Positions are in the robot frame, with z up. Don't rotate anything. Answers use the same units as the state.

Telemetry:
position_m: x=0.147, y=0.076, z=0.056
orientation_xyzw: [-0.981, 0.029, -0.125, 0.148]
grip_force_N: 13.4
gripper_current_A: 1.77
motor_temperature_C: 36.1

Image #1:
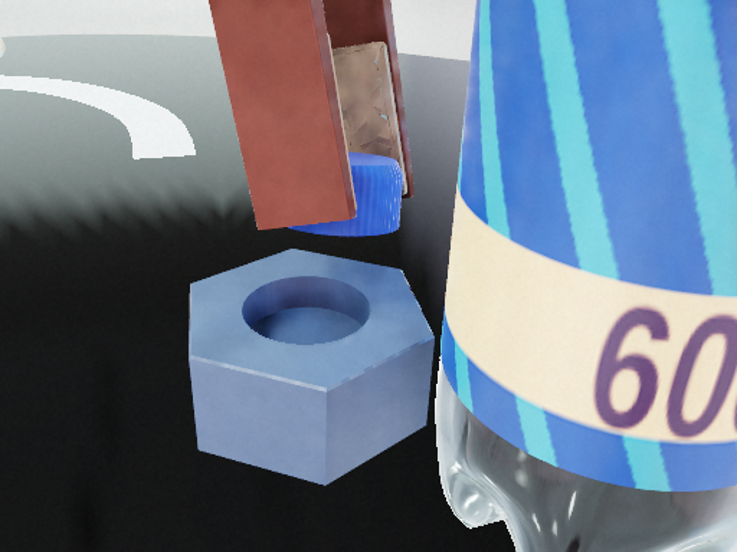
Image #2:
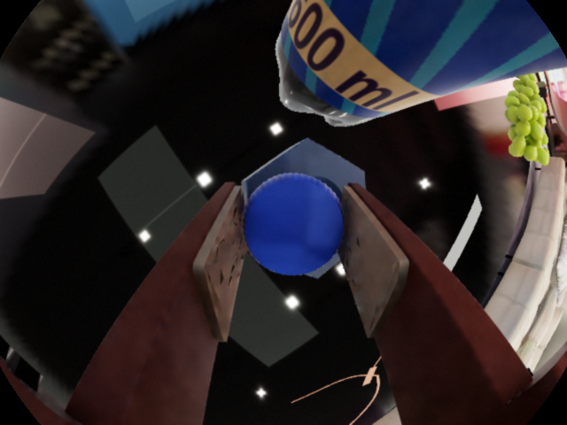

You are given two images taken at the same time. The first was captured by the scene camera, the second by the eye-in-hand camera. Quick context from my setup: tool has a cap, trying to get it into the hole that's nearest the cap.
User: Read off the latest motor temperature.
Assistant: 36.1 C

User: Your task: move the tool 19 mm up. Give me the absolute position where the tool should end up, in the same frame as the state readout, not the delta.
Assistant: x=0.147, y=0.076, z=0.075
